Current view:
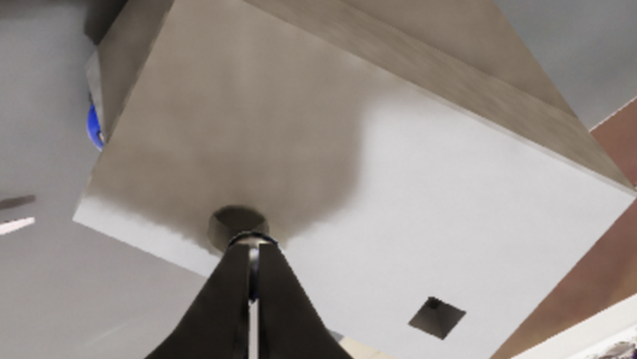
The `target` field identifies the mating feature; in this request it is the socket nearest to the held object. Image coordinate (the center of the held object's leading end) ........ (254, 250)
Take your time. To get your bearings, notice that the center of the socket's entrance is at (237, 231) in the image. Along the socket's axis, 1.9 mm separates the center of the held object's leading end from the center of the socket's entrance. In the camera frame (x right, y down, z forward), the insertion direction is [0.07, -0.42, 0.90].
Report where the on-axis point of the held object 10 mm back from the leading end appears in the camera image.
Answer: (251, 290)
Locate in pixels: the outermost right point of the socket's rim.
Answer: (269, 234)
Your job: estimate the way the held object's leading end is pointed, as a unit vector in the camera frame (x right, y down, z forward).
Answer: [0.08, -0.40, 0.91]
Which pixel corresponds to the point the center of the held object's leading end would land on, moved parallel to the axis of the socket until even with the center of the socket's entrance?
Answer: (254, 244)
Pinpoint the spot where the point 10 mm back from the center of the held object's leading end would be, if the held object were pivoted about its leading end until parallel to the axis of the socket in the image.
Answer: (251, 291)
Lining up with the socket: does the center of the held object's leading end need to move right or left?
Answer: Left
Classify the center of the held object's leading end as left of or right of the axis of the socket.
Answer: Right
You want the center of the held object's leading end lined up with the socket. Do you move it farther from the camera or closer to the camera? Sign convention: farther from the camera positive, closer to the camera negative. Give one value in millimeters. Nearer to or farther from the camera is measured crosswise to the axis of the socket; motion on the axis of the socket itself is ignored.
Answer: -2
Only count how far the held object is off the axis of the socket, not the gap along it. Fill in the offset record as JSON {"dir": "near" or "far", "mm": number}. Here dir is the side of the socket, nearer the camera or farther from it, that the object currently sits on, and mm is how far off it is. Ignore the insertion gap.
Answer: {"dir": "far", "mm": 2}
